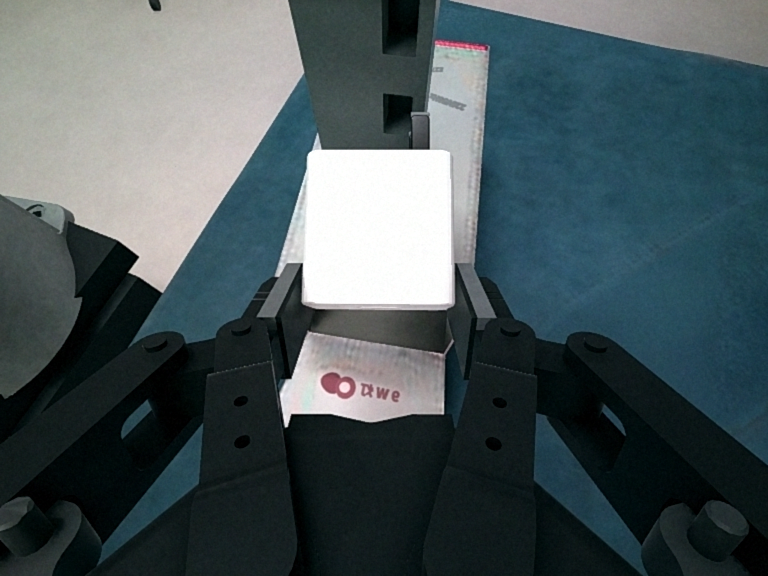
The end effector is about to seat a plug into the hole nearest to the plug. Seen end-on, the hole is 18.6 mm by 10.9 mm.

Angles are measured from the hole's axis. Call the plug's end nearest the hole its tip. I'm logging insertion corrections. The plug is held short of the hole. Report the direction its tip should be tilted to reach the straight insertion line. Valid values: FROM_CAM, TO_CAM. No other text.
FROM_CAM
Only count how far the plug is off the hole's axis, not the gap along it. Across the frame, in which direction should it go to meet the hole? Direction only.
left
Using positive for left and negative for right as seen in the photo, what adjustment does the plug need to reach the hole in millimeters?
+8.4 mm
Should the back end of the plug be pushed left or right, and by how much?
Left, 10°
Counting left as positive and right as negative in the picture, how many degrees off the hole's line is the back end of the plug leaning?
-10°
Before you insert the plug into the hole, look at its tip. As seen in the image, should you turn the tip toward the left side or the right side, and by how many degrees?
The right side, 10 degrees
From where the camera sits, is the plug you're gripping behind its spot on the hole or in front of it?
In front
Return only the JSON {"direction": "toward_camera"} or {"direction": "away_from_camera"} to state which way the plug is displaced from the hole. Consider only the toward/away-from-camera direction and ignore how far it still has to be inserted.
{"direction": "toward_camera"}
